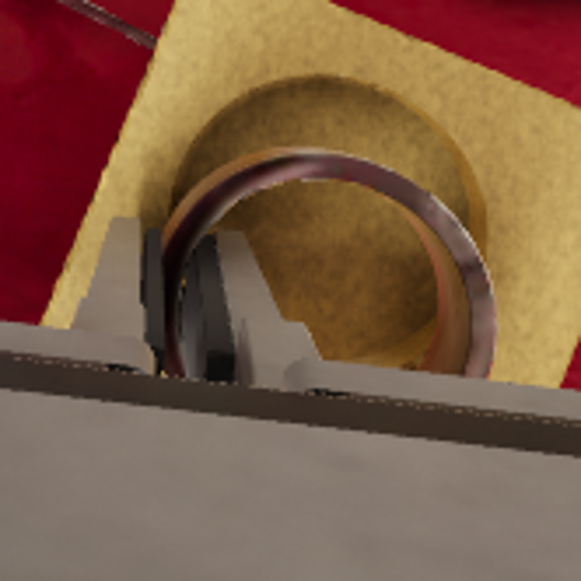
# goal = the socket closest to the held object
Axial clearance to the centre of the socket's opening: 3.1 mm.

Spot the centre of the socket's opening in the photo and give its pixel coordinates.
(328, 227)
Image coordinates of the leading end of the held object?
(307, 295)
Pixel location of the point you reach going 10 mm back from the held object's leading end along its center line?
(318, 309)
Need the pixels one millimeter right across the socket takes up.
6.9
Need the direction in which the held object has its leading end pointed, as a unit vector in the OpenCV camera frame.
[-0.03, 0.03, 1.00]
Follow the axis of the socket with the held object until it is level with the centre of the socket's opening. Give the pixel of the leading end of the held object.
(304, 291)
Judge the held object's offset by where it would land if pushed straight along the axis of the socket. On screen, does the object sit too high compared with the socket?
No
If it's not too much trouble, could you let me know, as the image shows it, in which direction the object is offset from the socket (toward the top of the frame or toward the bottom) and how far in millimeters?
Toward the bottom of the frame, 9.2 mm
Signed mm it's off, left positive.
3.5 mm
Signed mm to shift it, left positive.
-3.5 mm
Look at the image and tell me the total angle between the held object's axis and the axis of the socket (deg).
0.4°
